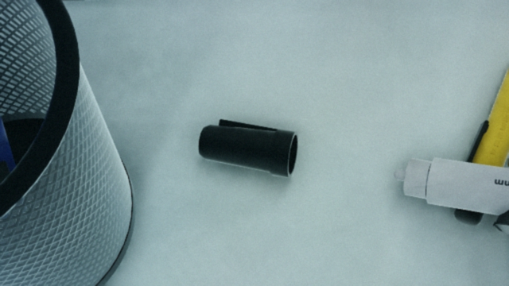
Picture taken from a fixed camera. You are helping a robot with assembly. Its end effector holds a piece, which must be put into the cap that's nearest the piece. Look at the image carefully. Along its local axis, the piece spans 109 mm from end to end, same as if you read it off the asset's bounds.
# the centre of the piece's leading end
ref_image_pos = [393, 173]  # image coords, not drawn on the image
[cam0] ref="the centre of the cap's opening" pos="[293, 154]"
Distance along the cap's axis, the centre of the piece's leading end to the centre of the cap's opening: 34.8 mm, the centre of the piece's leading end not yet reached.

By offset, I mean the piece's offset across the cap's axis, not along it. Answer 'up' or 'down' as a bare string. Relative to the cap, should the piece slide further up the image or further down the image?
up

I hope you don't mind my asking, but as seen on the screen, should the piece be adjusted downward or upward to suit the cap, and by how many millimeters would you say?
Upward, 1.4 mm

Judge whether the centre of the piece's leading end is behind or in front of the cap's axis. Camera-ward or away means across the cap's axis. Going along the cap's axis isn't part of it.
Behind

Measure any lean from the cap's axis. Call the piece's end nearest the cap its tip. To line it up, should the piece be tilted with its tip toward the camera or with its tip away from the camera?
Tilt it 12° with its tip toward the camera.

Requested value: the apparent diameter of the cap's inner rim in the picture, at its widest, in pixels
40 px

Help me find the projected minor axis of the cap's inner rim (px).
7 px

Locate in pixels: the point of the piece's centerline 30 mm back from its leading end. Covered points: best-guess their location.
[484, 187]

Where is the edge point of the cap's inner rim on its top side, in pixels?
[295, 134]

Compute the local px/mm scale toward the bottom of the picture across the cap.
2.9

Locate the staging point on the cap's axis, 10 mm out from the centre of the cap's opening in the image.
[321, 158]

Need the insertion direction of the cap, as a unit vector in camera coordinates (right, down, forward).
[-0.96, -0.14, 0.22]

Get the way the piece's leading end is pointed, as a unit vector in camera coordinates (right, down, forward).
[-0.90, -0.13, 0.42]

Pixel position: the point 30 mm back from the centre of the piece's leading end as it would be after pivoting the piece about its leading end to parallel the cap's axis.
[484, 187]

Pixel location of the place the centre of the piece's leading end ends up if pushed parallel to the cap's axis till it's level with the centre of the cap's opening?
[294, 158]
